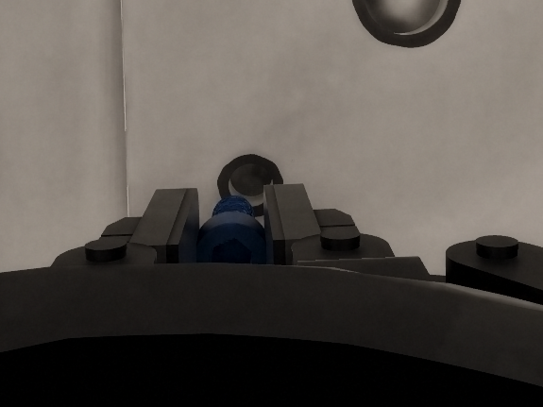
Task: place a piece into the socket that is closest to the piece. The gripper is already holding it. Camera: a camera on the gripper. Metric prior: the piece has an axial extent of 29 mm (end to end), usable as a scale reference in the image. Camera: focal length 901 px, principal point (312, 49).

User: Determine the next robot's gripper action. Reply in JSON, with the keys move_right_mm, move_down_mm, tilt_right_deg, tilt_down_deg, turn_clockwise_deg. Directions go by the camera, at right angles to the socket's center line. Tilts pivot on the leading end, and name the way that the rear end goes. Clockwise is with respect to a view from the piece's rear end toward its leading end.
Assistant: {"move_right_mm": 3.3, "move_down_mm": -4.8, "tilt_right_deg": -1, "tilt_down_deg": -1, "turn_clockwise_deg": 0}
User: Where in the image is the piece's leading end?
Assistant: (233, 216)
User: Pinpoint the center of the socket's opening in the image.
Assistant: (250, 185)
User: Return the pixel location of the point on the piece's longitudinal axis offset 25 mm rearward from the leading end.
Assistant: (232, 254)
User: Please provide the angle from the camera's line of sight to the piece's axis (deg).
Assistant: 15°
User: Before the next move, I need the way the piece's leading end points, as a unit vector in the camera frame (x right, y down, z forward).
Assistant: [-0.08, -0.07, 0.99]
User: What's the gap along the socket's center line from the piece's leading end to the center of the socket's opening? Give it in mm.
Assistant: Unclear from nearly end-on: probably 0 to 12 mm. A side view would help.
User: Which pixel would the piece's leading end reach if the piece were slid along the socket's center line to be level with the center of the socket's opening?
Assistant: (234, 210)
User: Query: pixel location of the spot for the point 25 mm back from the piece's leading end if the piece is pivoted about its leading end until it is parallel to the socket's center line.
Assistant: (230, 253)
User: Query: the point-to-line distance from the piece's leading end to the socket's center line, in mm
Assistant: 5.9 mm
